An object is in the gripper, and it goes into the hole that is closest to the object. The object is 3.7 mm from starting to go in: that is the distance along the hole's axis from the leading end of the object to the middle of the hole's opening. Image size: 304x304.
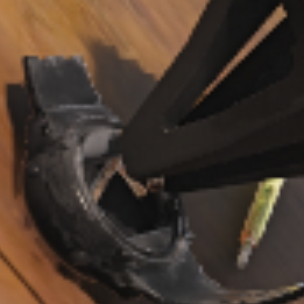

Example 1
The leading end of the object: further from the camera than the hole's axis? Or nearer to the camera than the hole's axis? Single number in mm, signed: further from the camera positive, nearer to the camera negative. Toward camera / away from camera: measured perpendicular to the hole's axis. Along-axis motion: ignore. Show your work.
Leading end at [136, 161], hole at [132, 190]
Gap along the axis ≈ 3.7 mm
Pushed straight in, it lands at [123, 167]
Its miss has a component of 5.2 px further from the camera
Scale that way ≈ 1.93 px/mm
Offset = 5.2 / 1.93 = 2.7 mm
=> 2.7
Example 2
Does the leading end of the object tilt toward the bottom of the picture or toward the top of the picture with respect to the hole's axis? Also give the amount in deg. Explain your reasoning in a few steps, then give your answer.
Leading end at [136, 161]
10 mm back along its center line: [169, 150]
If it were straight, that would be at [169, 146]
The difference has a component of 3.6 px toward the bottom of the picture
At about 3.78 px/mm, that's 3.6 / 3.78 = 1.0 mm
Its back end leans asin(1.0 / 10) = 6° that way, so its leading end points toward the top of the picture
=> up, 6 degrees
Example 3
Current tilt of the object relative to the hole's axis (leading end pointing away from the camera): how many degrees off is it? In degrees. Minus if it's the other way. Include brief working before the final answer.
Leading end at [136, 161]
10 mm back along its center line: [169, 150]
If it were straight, that would be at [169, 146]
The difference has a component of 1.3 px nearer to the camera
At about 1.79 px/mm, that's 1.3 / 1.79 = 0.7 mm
Its back end leans asin(0.7 / 10) = 4° that way, so its leading end points further from the camera
=> 4
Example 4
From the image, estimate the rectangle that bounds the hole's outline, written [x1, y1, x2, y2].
[83, 130, 177, 250]
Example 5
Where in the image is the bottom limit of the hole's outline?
[167, 248]
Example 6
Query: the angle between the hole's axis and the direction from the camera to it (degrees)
62 degrees
